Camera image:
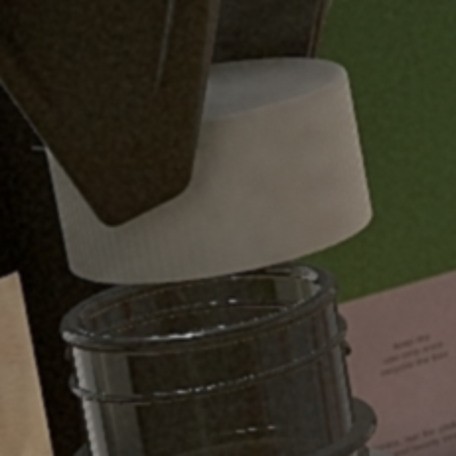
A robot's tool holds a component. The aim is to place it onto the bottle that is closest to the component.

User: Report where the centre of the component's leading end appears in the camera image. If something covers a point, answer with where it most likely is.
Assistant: (221, 240)

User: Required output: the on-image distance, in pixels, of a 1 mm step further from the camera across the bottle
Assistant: 2.1

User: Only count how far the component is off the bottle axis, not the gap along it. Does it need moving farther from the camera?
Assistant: No.

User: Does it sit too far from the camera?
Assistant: Yes.

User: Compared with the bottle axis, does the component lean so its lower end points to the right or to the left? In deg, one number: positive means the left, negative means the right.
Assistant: -1

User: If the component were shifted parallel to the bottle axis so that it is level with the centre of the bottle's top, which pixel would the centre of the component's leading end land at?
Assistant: (225, 265)

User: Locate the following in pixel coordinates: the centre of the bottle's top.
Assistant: (198, 297)

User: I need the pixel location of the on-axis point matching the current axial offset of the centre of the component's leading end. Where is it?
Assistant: (193, 271)

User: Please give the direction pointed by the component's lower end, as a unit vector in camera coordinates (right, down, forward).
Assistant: [0.15, 0.94, 0.30]
